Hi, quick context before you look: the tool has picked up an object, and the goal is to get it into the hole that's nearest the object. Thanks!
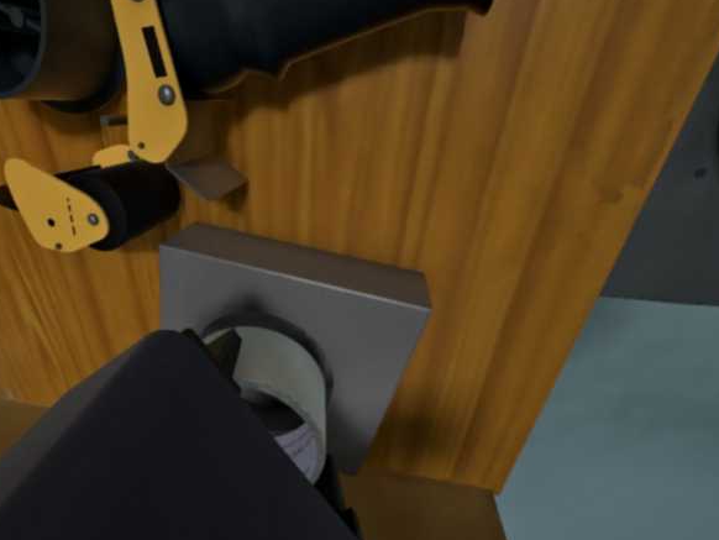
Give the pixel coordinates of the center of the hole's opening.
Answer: (259, 377)

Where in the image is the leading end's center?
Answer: (252, 389)

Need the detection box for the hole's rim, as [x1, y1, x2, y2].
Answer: [191, 312, 333, 431]

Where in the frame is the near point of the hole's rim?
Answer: (285, 319)

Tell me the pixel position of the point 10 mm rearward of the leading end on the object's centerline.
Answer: (249, 400)

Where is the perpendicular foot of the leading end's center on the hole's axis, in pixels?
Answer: (253, 389)

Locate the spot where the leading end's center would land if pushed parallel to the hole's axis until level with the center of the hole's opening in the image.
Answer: (257, 377)

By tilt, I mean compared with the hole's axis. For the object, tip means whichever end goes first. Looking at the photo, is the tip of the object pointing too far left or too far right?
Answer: It's pointing too far left.

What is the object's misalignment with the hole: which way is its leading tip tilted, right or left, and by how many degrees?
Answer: Left, 5.6 degrees

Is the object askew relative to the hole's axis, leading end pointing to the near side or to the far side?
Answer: far side

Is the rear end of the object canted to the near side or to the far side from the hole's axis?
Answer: near side
